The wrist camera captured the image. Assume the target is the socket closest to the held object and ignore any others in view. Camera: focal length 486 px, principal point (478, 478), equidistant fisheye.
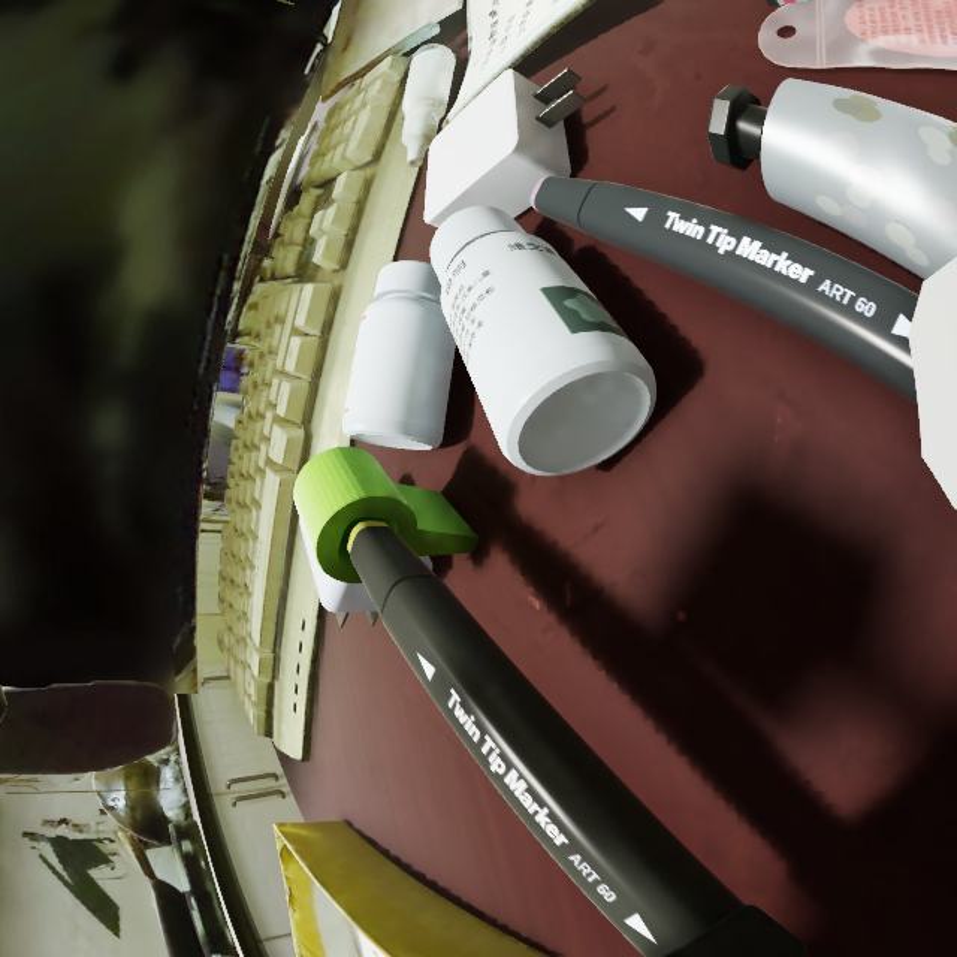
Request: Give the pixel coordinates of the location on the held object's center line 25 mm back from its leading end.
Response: (411, 599)

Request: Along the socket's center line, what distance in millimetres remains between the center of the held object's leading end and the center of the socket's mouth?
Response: 1 mm

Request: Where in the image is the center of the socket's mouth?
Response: (368, 542)

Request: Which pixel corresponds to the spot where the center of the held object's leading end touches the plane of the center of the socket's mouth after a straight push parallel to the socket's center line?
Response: (365, 534)

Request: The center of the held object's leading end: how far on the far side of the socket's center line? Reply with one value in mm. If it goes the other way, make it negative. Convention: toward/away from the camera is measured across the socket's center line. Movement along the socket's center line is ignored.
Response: -3

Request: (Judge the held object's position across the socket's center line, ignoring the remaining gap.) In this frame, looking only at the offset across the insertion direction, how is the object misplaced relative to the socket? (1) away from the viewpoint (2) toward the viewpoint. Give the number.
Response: 2

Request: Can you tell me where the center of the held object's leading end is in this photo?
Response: (367, 537)

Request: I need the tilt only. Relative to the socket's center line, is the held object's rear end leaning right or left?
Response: right

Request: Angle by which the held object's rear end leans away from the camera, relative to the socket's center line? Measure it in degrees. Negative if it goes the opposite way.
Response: 1.4
